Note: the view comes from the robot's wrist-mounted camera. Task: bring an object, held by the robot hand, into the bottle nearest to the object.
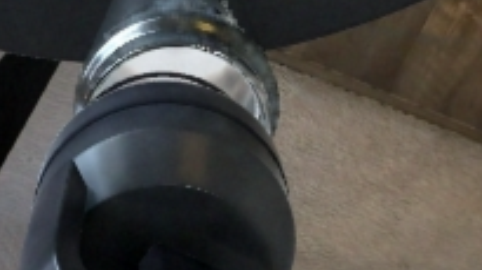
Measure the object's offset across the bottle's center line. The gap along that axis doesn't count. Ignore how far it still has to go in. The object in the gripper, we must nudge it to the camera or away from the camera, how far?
To the camera, 3 mm.
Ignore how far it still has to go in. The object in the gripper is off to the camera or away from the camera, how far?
Away from the camera, 3 mm.
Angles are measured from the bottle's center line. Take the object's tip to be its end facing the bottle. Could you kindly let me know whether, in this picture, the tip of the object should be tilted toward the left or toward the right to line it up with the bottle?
The tip should be tilted toward the right.
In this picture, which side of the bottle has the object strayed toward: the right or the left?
It has strayed toward the left.
